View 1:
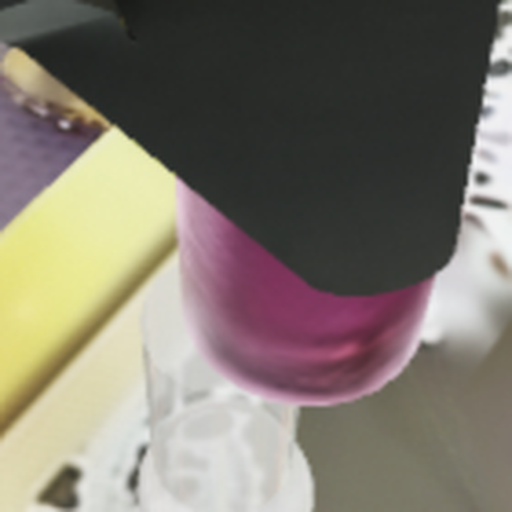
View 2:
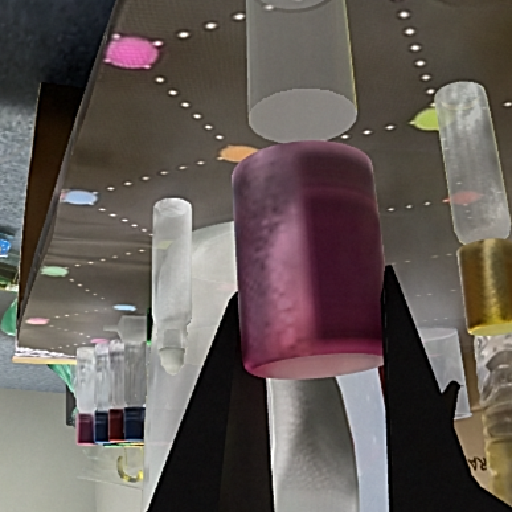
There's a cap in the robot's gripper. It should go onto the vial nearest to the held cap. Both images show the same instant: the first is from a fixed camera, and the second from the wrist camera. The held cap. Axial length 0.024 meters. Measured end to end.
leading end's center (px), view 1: [301, 301]
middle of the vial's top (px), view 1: [223, 320]
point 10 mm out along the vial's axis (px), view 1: [225, 239]
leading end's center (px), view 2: [302, 173]
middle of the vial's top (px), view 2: [302, 117]
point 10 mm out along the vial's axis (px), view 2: [307, 196]
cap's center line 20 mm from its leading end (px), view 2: [317, 336]
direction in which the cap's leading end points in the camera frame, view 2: [-0.09, -0.96, 0.27]
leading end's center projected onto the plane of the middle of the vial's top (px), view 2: [300, 141]
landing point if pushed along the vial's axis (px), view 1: [297, 335]

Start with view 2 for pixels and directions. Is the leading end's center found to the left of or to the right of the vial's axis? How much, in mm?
left, 0.5 mm

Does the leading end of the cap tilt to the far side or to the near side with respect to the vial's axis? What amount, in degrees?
far side, 0.4 deg

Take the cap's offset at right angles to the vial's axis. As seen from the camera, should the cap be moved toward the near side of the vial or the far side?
near
